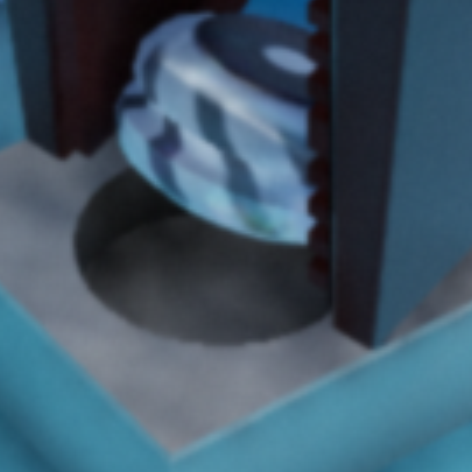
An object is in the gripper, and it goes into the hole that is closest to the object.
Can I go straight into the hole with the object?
Not yet. Tilt the object's top 18° to the left and 18° toward the viewer, pivoting on its leading end. Move the object 1 mm to the left and 3 mm away from the viewer. Then push it straight in.
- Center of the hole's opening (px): x=219, y=244
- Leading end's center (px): x=238, y=193
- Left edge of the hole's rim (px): x=73, y=238
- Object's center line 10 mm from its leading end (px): x=281, y=82
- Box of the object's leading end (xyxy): [118, 129, 356, 260]
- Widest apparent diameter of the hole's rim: 292 px
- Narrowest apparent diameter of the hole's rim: 197 px
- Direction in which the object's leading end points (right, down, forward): [-0.33, 0.84, 0.43]
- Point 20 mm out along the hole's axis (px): x=225, y=52
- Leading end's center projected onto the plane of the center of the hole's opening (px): x=235, y=272
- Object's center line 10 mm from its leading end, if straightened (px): x=242, y=96
